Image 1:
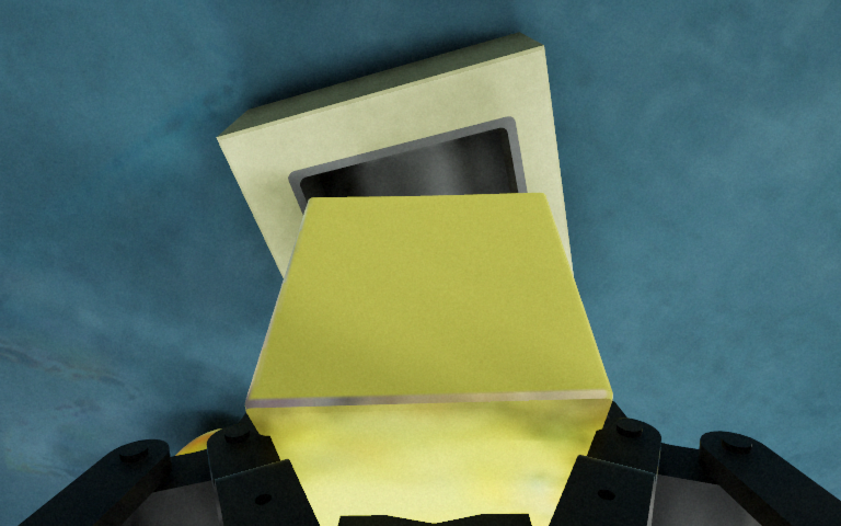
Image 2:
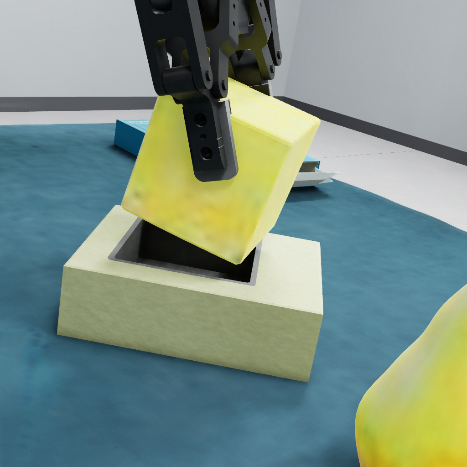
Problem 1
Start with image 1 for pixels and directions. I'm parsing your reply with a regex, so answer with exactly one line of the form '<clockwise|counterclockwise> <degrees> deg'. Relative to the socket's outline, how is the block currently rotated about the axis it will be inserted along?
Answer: clockwise 13 deg
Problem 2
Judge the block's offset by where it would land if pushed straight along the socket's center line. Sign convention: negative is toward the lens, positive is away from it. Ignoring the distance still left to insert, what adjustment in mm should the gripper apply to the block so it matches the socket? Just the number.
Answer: -3.1
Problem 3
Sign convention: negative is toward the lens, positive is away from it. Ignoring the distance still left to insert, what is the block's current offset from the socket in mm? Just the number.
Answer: 3.1
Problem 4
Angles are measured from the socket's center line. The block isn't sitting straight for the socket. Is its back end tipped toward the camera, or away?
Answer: Away
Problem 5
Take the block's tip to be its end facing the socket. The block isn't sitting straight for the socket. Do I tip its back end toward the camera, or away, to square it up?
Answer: Toward
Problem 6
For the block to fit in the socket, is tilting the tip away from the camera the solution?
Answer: Yes
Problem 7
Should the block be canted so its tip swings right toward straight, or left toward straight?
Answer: Left
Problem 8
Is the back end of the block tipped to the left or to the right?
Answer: left
